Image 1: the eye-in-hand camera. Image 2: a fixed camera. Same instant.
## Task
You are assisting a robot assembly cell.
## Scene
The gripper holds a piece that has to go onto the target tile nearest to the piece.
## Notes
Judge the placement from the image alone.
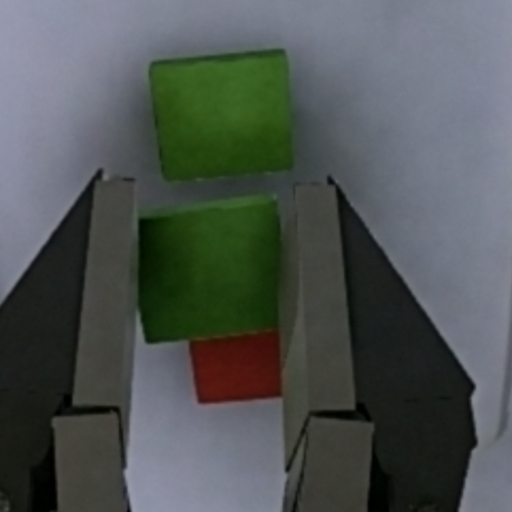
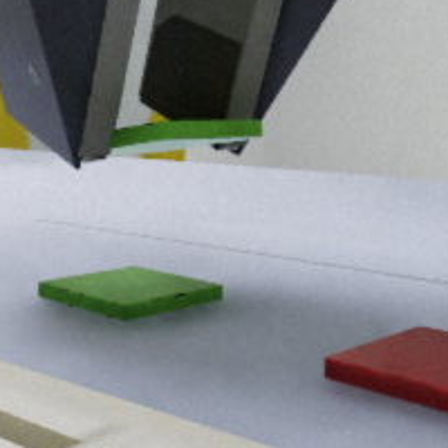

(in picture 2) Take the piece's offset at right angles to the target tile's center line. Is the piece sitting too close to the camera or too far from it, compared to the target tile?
Too close
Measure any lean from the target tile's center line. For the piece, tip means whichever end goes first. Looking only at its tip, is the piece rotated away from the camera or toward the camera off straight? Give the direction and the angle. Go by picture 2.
Toward the camera, 7°
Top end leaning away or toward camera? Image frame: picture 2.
away
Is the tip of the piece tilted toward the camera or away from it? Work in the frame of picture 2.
toward
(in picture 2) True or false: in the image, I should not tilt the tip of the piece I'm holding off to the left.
False
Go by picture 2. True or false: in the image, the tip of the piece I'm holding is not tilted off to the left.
True
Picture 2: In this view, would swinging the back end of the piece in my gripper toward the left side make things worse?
Yes
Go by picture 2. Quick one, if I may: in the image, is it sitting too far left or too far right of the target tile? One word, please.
right
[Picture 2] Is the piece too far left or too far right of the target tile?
right
